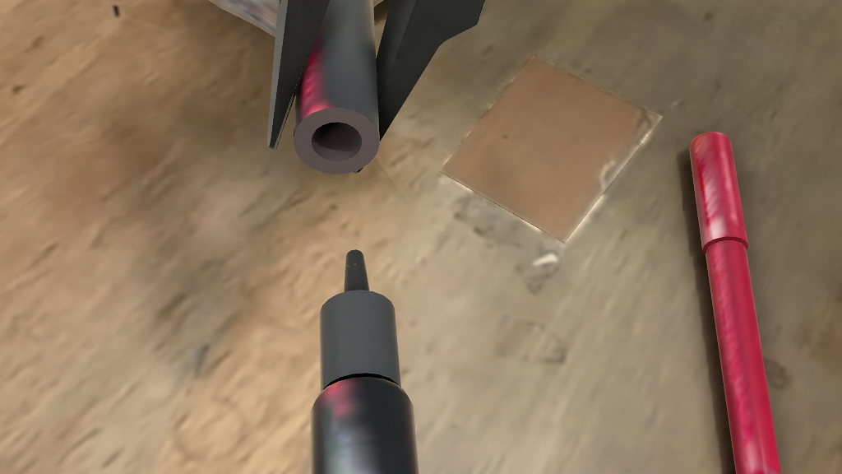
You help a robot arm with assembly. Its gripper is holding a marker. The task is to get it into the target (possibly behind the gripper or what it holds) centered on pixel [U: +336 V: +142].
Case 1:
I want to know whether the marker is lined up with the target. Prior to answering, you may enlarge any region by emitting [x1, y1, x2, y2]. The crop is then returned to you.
[200, 40, 560, 400]
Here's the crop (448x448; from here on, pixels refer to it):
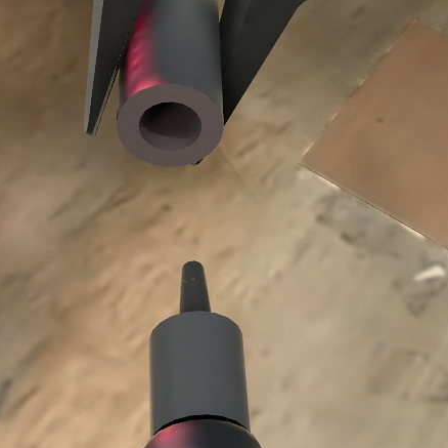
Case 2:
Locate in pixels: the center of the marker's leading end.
x=192, y=266
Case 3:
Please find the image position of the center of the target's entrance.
x=170, y=126
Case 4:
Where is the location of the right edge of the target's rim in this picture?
x=202, y=126
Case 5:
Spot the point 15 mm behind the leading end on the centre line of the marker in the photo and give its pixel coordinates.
x=196, y=357
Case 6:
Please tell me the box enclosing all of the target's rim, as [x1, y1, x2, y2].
[138, 101, 201, 150]
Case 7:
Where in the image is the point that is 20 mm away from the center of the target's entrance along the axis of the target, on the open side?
x=169, y=224
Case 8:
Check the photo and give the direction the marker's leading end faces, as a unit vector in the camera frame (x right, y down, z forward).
[-0.08, -0.73, 0.68]
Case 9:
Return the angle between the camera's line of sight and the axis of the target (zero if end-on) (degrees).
40
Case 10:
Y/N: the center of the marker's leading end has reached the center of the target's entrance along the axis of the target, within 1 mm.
no
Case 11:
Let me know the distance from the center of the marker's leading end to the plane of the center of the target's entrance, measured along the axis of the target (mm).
23
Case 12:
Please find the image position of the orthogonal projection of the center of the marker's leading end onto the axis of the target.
x=169, y=243
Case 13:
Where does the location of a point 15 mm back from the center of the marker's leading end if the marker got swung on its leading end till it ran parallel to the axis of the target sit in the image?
x=193, y=355
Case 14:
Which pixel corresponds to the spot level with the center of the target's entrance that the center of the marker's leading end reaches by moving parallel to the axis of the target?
x=191, y=150
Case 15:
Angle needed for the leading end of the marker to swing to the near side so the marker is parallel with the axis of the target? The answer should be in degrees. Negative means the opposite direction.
-1
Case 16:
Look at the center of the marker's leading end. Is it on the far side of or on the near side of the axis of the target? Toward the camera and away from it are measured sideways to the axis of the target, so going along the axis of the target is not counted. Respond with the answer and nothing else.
far side
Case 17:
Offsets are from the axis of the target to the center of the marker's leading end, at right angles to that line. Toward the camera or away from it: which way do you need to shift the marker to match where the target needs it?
Toward
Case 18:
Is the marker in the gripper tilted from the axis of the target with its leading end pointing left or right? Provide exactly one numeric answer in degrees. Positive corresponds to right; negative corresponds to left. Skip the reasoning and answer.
-1
